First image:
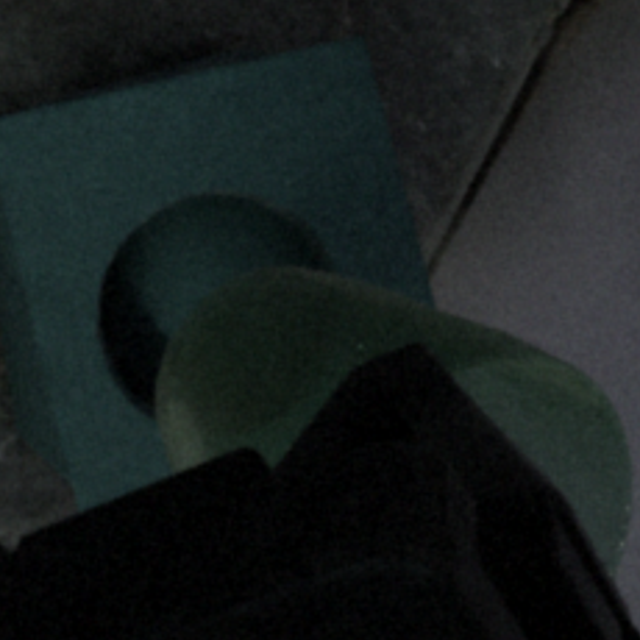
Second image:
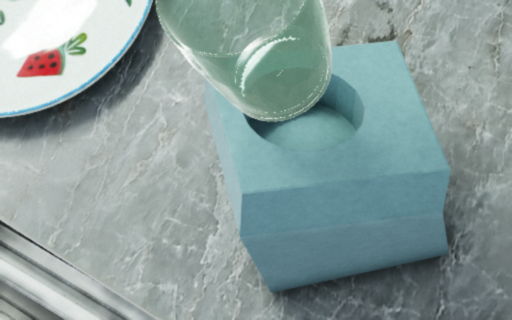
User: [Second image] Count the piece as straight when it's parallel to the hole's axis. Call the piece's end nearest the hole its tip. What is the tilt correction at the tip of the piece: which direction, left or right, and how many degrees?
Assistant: Left, 17°

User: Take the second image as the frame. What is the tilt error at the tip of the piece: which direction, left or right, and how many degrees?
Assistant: Right, 17°

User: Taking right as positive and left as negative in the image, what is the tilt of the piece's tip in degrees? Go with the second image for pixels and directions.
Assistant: 17°

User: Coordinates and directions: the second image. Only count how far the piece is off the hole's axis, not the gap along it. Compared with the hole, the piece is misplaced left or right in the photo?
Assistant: Left

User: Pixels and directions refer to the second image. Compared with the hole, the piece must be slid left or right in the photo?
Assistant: Right

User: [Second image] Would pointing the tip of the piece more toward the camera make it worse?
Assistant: No

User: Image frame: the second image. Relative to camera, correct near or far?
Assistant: Far

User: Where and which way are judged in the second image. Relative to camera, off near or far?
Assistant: Near

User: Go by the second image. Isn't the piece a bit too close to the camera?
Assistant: Yes
